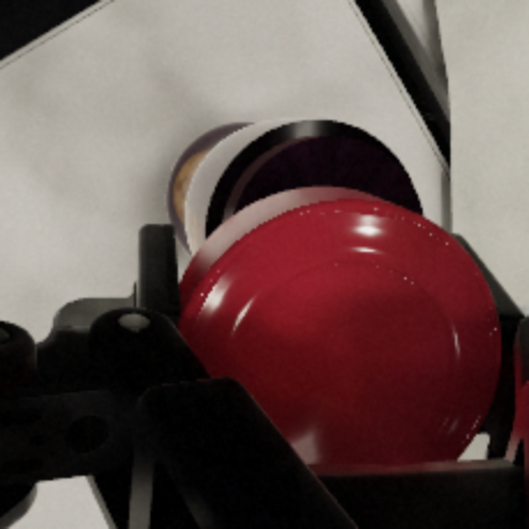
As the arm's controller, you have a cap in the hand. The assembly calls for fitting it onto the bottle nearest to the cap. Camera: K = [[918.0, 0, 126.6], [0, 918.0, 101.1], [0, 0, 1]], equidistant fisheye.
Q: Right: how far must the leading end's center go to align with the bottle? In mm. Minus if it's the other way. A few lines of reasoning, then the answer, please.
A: Leading end at (317, 333), bottle at (330, 238)
Gap along the axis ≈ 35.3 mm
Pushed straight on, it lands at (273, 296)
Its miss has a component of 55.8 px left
Scale that way ≈ 4.73 px/mm
Offset = 55.8 / 4.73 = 11.8 mm
Answer: 11.8
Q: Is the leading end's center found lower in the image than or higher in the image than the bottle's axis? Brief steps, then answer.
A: Leading end at (317, 333), bottle at (330, 238)
Gap along the axis ≈ 35.3 mm
Pushed straight on, it lands at (273, 296)
Its miss has a component of 55.9 px down in the image
Scale that way ≈ 4.82 px/mm
Offset = 55.9 / 4.82 = 11.6 mm
Answer: Lower
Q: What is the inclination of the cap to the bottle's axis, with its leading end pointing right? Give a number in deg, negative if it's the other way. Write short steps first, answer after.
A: Leading end at (317, 333)
20 mm back along its center line: (342, 367)
If it were straight, that would be at (351, 363)
The difference has a component of 8.7 px left
At about 6.54 px/mm, that's 8.7 / 6.54 = 1.3 mm
Its rear end leans asin(1.3 / 20) = 4° that way, so its leading end points right
Answer: 4
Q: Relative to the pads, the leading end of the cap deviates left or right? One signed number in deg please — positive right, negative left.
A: 0
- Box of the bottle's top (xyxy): [230, 136, 425, 337]
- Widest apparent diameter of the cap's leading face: 296 px
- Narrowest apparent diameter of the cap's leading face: 275 px
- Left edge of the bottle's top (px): (228, 240)
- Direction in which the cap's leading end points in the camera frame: [0.02, 0.00, 1.00]
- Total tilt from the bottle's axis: 4 degrees
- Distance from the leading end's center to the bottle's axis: 16.5 mm
